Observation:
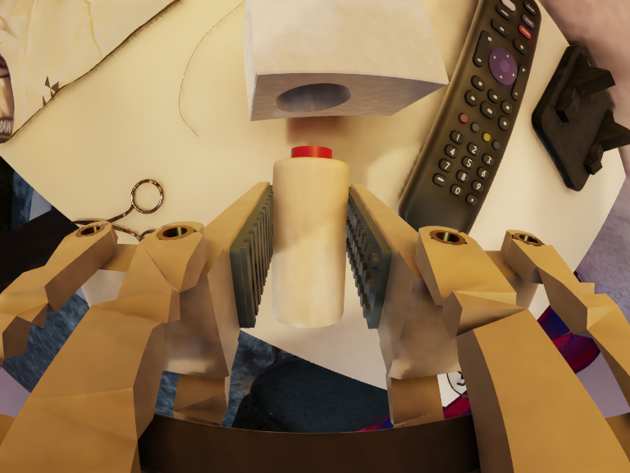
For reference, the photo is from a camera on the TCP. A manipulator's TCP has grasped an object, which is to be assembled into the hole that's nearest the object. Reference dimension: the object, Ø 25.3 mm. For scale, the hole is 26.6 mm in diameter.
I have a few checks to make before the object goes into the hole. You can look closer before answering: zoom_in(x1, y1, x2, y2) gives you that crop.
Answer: zoom_in(110, 0, 480, 370)
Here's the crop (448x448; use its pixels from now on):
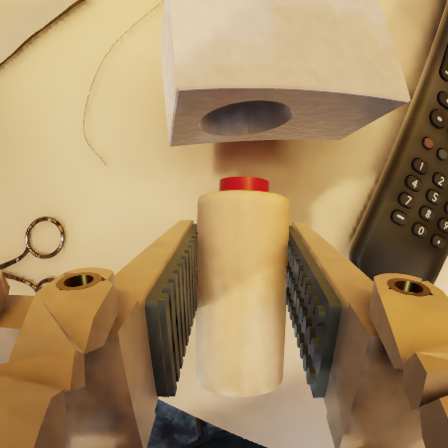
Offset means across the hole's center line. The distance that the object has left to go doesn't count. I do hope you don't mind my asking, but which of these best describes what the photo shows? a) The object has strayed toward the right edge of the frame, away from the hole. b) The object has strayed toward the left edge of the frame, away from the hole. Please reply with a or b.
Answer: b
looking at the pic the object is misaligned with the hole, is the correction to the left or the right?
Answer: to the right
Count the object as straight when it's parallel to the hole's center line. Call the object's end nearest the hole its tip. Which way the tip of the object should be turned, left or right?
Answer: It should be turned to the left.
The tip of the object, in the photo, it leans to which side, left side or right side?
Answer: right
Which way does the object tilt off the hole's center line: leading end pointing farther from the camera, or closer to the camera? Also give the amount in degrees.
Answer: farther, 1 degree
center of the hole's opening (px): [246, 120]
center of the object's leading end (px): [244, 181]
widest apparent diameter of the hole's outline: 95 px
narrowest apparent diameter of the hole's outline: 33 px
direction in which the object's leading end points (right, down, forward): [0.03, -0.99, -0.10]
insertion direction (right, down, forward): [-0.13, -0.98, -0.12]
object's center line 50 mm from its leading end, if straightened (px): [267, 355]
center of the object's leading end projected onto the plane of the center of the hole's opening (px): [235, 123]
